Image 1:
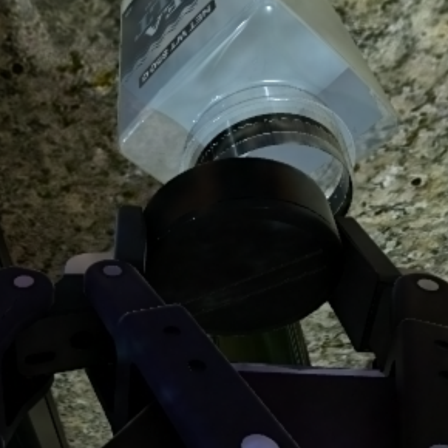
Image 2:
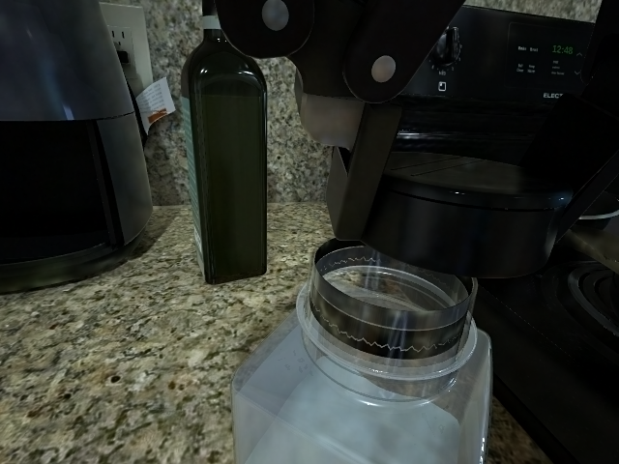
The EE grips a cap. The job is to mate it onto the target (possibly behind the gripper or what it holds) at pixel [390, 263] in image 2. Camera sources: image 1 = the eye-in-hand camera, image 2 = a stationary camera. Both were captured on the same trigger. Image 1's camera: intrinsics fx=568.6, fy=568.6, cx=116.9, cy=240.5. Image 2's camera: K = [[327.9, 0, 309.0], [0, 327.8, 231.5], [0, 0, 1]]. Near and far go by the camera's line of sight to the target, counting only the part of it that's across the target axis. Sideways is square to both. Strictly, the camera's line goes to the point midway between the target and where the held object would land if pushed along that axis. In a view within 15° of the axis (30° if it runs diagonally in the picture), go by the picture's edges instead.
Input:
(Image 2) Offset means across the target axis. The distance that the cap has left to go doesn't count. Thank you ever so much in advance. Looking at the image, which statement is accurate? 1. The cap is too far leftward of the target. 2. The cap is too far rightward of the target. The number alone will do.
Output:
2
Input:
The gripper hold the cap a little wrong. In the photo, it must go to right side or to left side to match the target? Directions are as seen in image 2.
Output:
Left side
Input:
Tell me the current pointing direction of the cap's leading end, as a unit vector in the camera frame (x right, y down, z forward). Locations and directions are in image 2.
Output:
[-0.06, 0.92, 0.38]
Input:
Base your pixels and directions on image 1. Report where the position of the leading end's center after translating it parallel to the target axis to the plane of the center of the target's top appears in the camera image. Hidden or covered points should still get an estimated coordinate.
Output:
(228, 207)
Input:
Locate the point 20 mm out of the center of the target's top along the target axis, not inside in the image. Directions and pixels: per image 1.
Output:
(286, 253)
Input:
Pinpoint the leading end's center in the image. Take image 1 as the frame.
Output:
(232, 229)
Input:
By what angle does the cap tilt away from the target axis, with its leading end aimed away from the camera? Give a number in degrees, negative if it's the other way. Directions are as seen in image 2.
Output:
-1
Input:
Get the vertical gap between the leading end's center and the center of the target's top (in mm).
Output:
10 mm
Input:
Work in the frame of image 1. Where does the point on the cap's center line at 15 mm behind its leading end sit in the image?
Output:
(238, 268)
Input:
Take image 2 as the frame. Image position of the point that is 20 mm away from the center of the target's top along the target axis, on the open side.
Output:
(401, 200)
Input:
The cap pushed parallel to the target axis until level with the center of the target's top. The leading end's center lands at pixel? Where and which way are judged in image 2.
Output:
(431, 261)
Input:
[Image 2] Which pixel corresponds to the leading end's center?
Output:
(438, 232)
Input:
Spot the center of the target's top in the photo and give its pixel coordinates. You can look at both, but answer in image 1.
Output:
(274, 206)
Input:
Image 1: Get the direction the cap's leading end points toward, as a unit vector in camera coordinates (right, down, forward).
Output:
[0.03, -0.72, 0.69]
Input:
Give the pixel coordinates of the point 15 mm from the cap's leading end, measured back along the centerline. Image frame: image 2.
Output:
(449, 182)
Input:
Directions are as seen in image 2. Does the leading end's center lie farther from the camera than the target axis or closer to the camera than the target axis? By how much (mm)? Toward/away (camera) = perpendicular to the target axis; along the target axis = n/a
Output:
Farther, 8 mm
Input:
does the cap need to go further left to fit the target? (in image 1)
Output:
no
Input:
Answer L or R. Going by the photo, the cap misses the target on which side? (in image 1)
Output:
L
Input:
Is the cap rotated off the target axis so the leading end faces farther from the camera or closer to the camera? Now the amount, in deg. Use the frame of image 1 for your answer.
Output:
Closer, 1 degree
